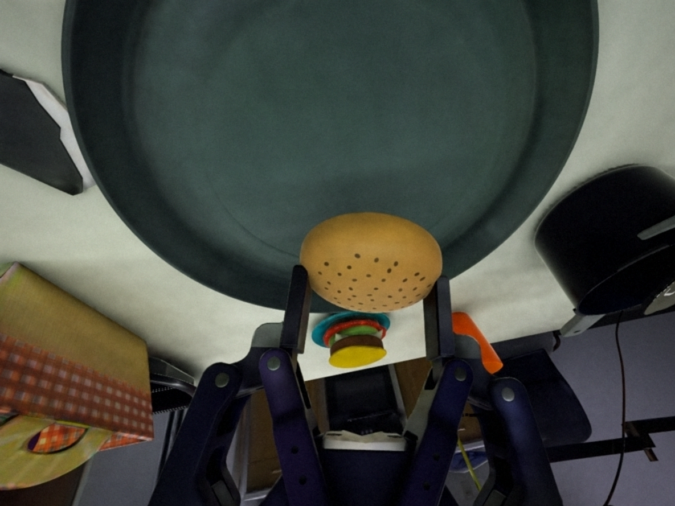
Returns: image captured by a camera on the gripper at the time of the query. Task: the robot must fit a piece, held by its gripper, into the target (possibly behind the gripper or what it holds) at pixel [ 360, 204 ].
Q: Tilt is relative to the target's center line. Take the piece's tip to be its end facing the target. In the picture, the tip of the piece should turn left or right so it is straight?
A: left
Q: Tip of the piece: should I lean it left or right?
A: Left.
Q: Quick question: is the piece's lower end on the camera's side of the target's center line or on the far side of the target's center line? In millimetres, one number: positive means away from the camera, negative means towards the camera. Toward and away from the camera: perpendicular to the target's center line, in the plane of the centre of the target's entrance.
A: 0.8
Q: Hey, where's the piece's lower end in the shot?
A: (370, 259)
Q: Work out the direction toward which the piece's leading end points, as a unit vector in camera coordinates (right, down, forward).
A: [0.08, -0.83, 0.56]
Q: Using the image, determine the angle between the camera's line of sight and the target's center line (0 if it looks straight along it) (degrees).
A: 40 deg
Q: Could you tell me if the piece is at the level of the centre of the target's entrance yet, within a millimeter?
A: no
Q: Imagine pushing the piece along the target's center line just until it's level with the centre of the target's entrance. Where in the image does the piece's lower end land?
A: (357, 205)
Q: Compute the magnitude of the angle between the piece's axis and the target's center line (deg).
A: 15 deg
